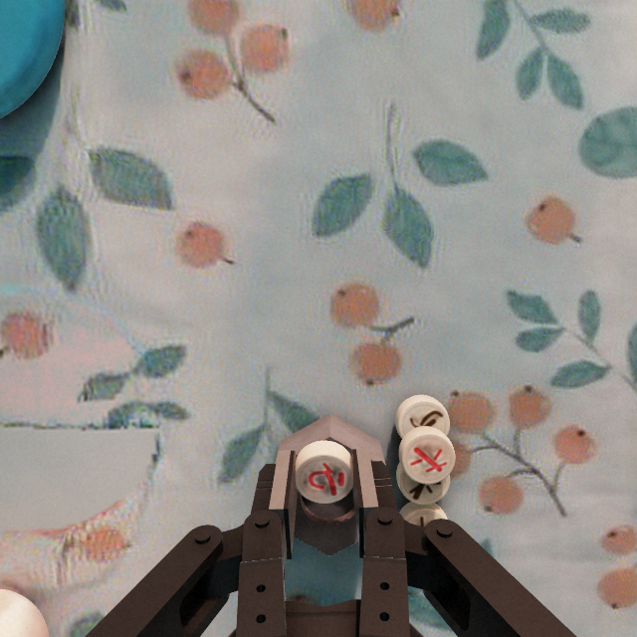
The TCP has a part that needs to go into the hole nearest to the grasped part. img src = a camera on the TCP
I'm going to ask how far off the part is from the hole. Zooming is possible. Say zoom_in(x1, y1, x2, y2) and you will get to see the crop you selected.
zoom_in(220, 350, 440, 570)
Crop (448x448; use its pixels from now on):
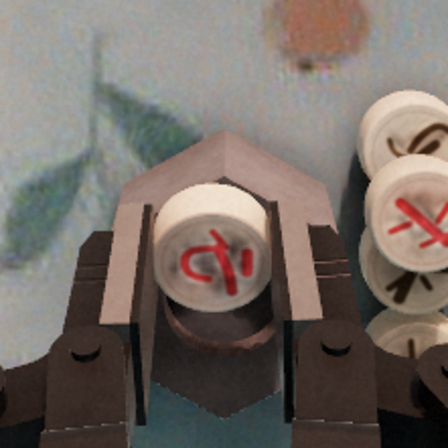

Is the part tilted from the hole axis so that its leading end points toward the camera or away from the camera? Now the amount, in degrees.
Toward, 12.2 degrees

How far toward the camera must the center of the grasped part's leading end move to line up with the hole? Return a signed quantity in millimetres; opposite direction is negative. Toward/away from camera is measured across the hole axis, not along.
-17.3

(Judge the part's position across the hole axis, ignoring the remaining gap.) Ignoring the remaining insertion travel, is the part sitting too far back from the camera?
No.
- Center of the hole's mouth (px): (224, 299)
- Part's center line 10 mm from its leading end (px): (212, 263)
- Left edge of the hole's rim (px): (163, 298)
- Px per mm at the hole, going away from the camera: 4.4
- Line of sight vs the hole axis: 27.2 degrees
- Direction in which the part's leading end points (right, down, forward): [0.01, -0.34, 0.94]
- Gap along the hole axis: 5.1 mm
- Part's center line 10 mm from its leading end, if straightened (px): (211, 253)
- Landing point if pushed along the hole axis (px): (212, 222)
